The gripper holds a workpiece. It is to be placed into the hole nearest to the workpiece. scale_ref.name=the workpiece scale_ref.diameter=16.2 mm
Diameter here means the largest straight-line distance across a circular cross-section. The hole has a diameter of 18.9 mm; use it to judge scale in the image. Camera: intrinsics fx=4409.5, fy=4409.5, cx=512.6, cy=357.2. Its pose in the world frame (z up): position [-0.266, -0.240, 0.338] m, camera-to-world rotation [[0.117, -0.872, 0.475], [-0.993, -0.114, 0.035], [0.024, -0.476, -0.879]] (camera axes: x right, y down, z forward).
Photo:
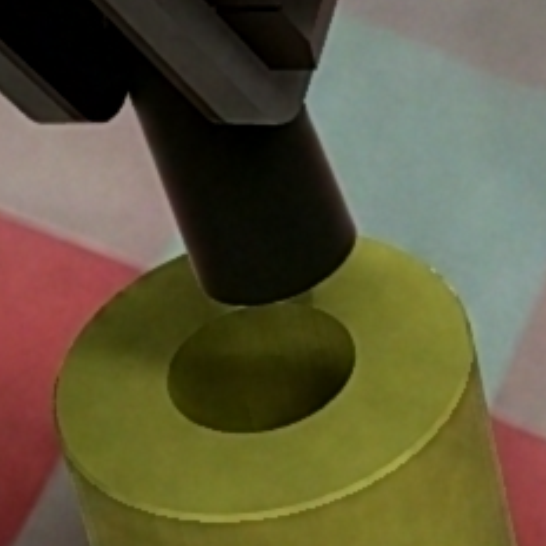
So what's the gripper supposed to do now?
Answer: Tilt the workpiece's tail end 6.6 degrees to the right and 8.4 degrees nearer to the camera, pivoting on its leading end. Move the workpiece 4.2 mm to the left. Then guide it straight in.

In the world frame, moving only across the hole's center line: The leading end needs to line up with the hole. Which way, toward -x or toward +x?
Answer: -x

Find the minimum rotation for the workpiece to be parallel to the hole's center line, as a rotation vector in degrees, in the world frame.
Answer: [9, -6, -2]

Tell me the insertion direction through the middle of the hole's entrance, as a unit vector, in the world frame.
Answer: [-0.31, -0.21, -0.93]

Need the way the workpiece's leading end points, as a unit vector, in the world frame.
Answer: [-0.39, -0.35, -0.85]

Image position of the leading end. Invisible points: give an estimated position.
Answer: (278, 257)

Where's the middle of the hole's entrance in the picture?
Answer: (261, 367)

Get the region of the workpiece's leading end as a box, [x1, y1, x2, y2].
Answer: [199, 208, 358, 308]

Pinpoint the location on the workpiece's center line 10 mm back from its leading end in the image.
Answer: (245, 174)

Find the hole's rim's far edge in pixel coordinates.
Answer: (246, 306)

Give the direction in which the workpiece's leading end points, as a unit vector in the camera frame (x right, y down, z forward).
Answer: [0.29, 0.79, 0.55]

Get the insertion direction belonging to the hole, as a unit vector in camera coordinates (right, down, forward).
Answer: [0.15, 0.73, 0.66]

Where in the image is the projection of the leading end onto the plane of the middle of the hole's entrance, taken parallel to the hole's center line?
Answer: (302, 354)

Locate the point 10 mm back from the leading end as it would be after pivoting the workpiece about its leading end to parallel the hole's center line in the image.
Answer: (259, 179)
